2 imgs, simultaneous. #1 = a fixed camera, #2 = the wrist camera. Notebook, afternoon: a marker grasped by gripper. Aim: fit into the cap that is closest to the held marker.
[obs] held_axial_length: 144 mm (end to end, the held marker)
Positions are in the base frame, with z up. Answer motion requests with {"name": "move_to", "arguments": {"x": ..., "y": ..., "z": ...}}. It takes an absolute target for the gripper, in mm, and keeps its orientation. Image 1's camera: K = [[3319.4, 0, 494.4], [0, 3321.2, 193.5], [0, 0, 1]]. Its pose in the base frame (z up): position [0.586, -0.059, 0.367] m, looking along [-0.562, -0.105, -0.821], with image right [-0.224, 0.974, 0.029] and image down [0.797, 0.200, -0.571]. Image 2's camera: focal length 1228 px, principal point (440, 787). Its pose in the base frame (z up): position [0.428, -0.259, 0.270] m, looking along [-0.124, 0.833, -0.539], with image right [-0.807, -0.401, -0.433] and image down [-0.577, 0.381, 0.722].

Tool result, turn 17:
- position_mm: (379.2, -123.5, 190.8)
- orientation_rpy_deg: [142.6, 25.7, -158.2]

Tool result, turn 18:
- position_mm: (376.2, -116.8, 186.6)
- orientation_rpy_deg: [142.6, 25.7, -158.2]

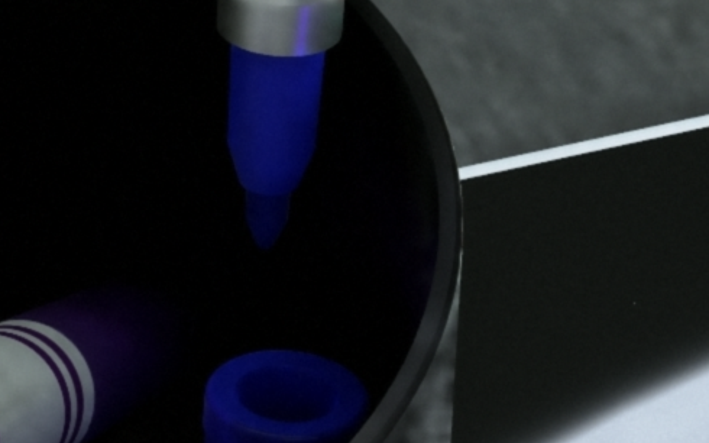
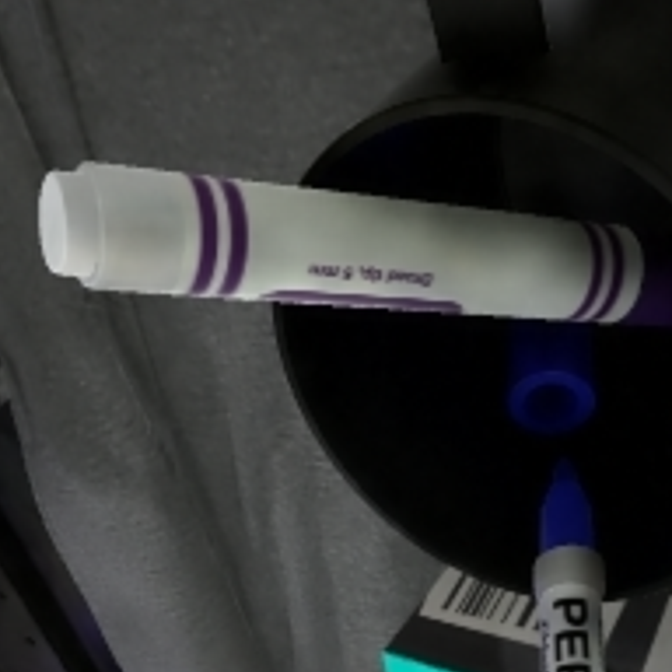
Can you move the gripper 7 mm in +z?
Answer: {"name": "move_to", "arguments": {"x": 376.2, "y": -116.8, "z": 193.6}}
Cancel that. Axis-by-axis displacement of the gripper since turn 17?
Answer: (-3.0, 6.7, -4.2)
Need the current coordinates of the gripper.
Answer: (376.2, -116.8, 186.6)
